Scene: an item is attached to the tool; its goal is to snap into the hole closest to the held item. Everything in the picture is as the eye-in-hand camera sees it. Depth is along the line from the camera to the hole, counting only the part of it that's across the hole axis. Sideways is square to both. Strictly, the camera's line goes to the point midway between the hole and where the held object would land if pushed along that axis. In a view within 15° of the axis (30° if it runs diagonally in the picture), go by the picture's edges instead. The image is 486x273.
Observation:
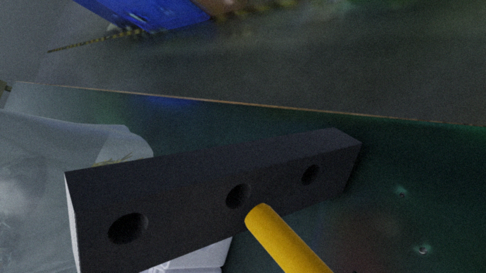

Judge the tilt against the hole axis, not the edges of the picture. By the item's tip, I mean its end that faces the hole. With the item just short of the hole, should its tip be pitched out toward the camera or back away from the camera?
Back away from the camera

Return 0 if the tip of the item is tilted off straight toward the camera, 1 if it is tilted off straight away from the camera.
0

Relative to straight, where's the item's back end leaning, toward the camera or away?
It's leaning away from the camera.

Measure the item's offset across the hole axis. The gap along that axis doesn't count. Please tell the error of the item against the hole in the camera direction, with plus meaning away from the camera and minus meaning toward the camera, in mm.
+2.4 mm

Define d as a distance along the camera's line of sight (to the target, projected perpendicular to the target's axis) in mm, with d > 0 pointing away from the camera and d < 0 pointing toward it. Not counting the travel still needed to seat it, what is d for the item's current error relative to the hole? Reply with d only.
2.4
